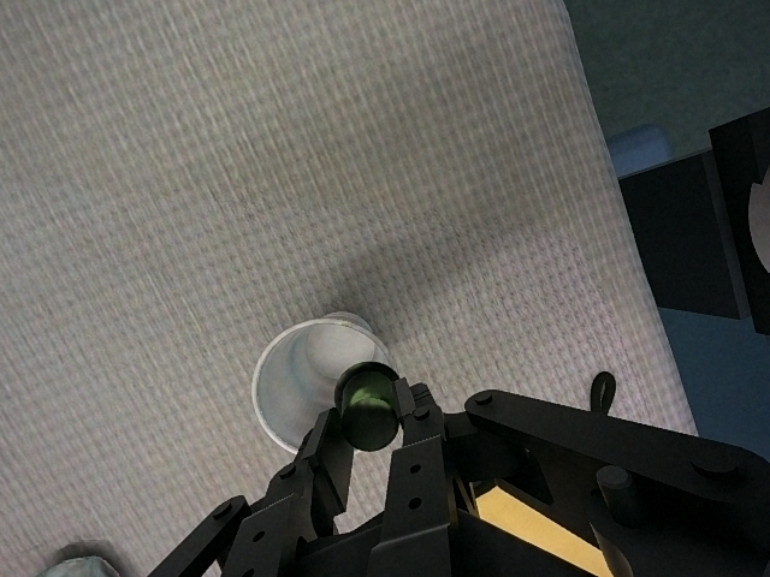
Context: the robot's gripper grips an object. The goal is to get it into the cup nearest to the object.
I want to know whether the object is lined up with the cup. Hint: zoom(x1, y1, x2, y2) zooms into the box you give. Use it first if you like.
zoom(130, 220, 470, 560)
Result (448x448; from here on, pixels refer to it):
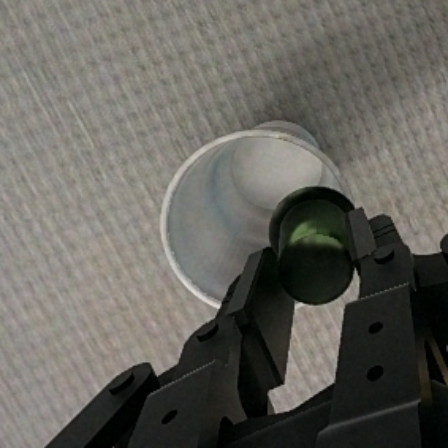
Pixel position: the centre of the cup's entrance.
(259, 226)
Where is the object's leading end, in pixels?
(315, 230)
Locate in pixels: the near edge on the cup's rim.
(272, 137)
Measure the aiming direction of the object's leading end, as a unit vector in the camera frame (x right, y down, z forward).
[-0.06, -0.09, 0.99]
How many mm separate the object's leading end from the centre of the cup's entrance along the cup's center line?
3.9 mm
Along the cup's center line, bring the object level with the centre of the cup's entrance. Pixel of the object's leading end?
(315, 226)
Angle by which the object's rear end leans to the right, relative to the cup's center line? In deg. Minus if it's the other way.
0
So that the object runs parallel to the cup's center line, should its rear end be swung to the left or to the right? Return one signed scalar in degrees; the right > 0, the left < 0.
0
